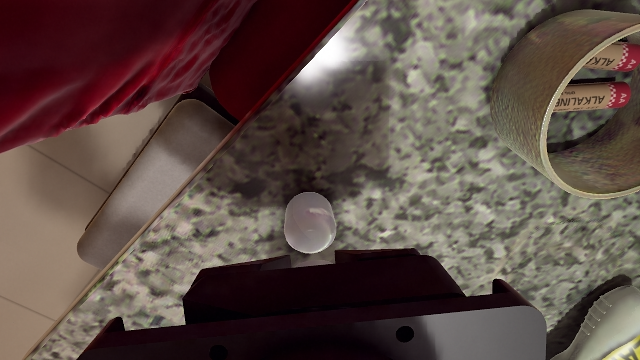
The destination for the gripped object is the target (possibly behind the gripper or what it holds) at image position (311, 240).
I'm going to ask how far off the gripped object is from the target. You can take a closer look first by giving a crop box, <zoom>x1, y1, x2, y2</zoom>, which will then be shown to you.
<zoom>260, 170, 380, 290</zoom>
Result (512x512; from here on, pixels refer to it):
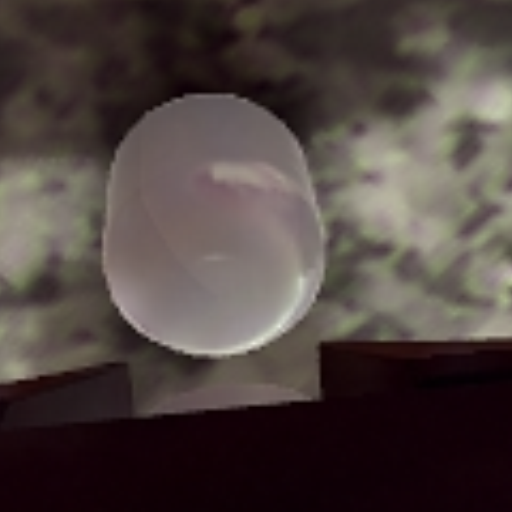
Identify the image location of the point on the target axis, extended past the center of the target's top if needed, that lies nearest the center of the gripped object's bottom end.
[230, 431]
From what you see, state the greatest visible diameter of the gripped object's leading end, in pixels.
200
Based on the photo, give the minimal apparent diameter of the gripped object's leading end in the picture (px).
96
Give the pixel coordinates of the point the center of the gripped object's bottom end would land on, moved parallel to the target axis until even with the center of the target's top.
[219, 297]
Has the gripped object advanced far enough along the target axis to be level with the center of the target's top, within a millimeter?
no
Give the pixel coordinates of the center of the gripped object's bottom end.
[230, 430]
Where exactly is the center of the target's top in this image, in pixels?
[218, 299]
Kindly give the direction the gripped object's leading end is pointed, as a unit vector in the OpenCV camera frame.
[-0.09, -0.75, 0.65]
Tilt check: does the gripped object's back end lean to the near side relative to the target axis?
no
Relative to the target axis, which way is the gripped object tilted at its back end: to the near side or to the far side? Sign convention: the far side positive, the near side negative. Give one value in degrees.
22
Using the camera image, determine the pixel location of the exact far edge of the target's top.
[223, 352]
